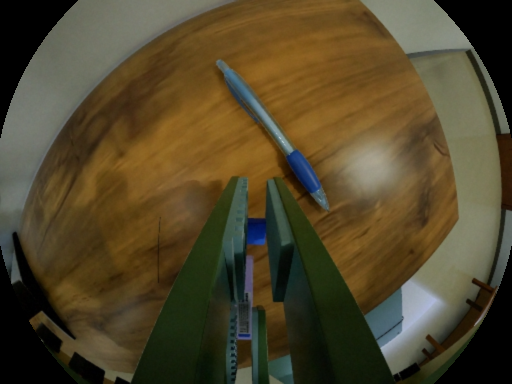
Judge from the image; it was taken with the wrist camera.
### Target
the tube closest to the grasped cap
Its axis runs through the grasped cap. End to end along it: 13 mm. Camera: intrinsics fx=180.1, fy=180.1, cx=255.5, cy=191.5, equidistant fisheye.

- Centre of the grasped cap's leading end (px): (255, 242)
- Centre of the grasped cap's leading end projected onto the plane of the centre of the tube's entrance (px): (255, 261)
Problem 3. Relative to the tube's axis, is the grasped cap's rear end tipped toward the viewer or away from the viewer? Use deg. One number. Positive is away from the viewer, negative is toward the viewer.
-15
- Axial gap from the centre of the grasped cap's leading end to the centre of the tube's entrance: 1.04 cm
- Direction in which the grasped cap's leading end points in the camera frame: [-0.02, 0.93, 0.36]
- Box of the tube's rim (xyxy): [234, 255, 252, 258]
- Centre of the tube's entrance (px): (243, 257)
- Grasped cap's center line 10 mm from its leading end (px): (255, 225)
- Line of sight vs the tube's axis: 63°
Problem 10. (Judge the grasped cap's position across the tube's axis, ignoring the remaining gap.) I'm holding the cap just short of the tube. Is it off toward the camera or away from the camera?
It's off toward the camera.
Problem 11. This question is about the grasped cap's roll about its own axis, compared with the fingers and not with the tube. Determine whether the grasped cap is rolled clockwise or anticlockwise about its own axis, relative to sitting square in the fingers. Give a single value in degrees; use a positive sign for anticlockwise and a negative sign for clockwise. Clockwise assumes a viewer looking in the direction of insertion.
-2
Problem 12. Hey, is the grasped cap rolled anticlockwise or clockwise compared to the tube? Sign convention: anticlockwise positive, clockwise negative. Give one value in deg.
-3
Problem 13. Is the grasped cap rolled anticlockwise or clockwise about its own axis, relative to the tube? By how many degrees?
Clockwise, 3°
